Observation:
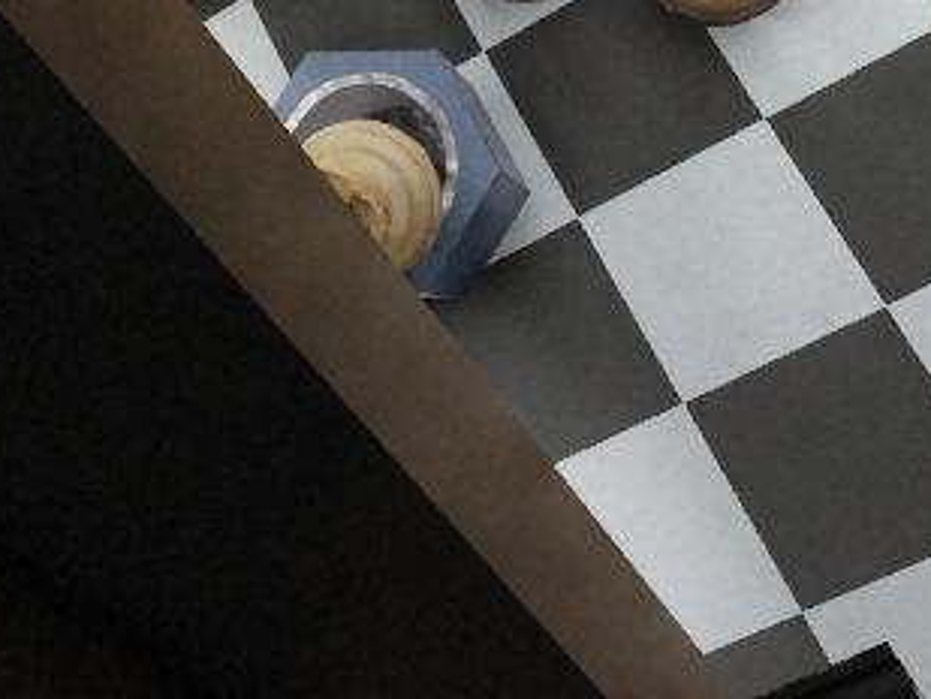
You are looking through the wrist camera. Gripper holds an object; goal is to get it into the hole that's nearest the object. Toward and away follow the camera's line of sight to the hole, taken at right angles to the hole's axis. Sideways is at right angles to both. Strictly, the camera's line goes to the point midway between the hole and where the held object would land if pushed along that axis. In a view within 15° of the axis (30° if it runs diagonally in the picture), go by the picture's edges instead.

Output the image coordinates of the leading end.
[362, 201]
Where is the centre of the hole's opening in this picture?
[363, 167]
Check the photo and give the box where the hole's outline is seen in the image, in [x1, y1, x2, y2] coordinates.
[284, 83, 446, 253]
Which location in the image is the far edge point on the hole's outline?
[290, 135]
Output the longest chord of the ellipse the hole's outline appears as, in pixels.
170 px
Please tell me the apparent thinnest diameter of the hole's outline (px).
161 px
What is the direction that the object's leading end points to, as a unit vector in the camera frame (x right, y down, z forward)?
[0.23, -0.07, 0.97]
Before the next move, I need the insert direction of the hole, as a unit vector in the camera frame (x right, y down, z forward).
[0.34, 0.18, 0.92]
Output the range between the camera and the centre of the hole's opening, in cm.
20.9 cm
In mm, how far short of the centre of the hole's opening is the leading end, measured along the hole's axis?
5.1 mm
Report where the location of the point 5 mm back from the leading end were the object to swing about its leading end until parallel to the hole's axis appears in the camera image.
[354, 198]
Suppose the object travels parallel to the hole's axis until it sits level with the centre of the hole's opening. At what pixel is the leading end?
[370, 204]
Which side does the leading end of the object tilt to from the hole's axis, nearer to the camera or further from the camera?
further
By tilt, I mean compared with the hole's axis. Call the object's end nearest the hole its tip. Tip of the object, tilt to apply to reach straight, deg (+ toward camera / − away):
12°
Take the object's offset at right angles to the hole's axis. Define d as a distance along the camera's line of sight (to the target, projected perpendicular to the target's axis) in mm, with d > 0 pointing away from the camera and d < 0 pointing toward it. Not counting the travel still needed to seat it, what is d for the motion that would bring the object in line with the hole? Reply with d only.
4.1
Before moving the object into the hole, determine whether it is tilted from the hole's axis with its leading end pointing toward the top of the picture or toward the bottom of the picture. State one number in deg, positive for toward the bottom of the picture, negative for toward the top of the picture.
-10
